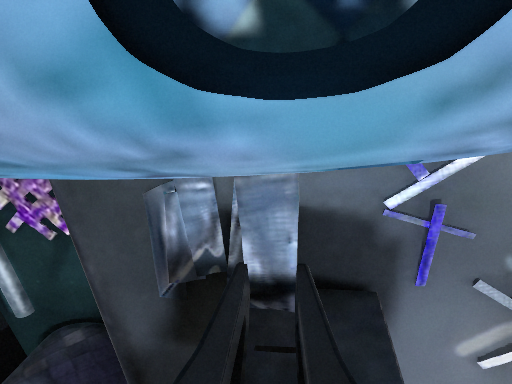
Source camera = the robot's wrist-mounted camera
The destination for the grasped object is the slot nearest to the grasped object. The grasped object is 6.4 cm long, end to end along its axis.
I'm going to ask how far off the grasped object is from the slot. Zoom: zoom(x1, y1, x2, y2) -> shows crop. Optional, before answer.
zoom(130, 114, 400, 384)
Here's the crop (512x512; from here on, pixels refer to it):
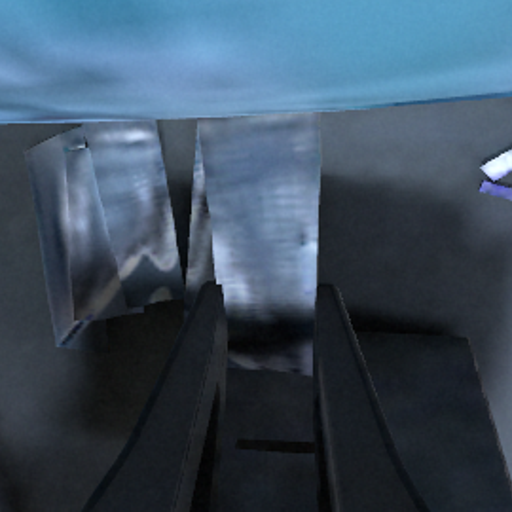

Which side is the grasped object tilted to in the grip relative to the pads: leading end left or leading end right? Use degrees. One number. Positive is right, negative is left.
1

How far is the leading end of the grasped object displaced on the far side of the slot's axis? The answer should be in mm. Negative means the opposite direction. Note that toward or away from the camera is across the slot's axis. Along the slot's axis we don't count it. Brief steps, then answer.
Leading end at (270, 371), slot at (280, 446)
Gap along the axis ≈ 17.7 mm
Pushed straight in, it lands at (272, 438)
Its miss has a component of 7.7 px away from the camera
Scale that way ≈ 4.24 px/mm
Offset = 7.7 / 4.24 = 1.8 mm
Answer: 1.8

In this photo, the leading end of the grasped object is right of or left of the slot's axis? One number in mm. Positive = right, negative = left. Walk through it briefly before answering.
Leading end at (270, 371), slot at (280, 446)
Gap along the axis ≈ 17.7 mm
Pushed straight in, it lands at (272, 438)
Its miss has a component of 7.9 px left
Scale that way ≈ 5.05 px/mm
Offset = 7.9 / 5.05 = 1.6 mm
Answer: -1.6

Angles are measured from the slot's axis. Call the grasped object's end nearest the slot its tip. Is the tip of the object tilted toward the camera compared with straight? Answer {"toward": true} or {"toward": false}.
{"toward": false}

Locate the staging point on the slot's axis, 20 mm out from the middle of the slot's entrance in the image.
(278, 369)

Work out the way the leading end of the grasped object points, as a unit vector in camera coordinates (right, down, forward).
[0.06, 0.75, 0.66]
